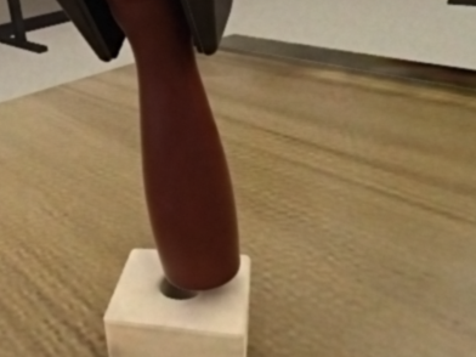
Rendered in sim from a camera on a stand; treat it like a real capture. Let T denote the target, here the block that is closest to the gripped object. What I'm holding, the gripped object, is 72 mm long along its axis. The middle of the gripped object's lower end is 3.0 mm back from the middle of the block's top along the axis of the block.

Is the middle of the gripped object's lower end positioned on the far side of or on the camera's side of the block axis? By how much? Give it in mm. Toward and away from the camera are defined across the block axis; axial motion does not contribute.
far side, 1.9 mm
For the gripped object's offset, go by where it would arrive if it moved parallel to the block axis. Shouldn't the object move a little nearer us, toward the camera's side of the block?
Yes
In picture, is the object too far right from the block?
Yes
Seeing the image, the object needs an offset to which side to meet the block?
The left
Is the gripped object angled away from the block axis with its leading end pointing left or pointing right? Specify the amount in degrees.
right, 6.0°
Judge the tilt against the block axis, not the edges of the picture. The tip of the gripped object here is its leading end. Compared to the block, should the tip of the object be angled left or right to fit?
Left.
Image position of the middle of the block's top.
(180, 284)
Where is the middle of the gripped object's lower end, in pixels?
(201, 268)
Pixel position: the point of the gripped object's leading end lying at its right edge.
(240, 264)
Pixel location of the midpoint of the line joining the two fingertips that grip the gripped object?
(160, 36)
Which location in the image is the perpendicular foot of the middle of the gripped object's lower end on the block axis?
(180, 273)
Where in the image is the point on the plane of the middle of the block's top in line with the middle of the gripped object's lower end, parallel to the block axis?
(201, 279)
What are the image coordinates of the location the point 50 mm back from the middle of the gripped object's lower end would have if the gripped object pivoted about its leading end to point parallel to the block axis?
(197, 42)
